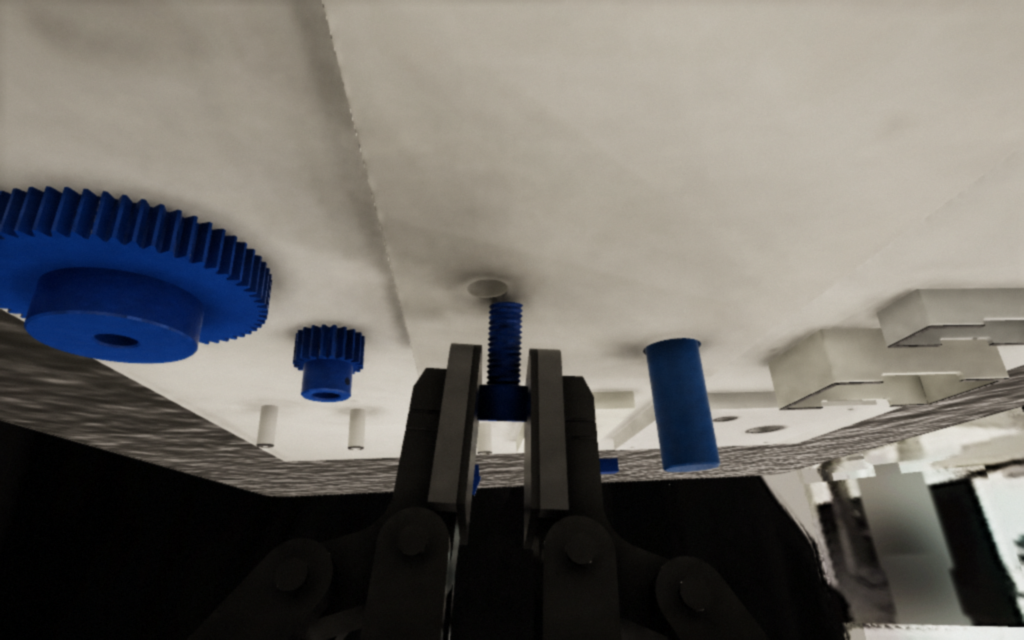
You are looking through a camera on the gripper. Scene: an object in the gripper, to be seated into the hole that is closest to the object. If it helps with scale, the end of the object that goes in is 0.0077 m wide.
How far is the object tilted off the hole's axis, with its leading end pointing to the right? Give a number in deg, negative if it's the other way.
4
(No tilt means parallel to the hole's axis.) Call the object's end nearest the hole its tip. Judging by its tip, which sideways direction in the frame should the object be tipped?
Left
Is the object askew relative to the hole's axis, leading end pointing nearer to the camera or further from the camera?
nearer
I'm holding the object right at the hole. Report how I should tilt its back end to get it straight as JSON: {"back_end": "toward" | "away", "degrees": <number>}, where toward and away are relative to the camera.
{"back_end": "toward", "degrees": 13}
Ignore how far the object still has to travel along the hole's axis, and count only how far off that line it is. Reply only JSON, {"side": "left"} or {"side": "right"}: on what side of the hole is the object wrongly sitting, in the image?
{"side": "right"}
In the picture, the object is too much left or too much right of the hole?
Too much right
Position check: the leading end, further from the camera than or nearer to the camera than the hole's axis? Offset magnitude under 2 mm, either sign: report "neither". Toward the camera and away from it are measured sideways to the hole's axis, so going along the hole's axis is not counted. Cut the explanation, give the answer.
further
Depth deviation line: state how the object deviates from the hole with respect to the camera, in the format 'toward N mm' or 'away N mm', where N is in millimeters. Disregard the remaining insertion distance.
away 4.1 mm
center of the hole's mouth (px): [487, 289]
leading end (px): [506, 304]
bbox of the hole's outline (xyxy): [467, 280, 507, 298]
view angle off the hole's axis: 64 deg
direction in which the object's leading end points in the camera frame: [0.03, -0.98, 0.17]
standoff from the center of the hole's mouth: 2.2 mm
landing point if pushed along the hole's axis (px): [505, 296]
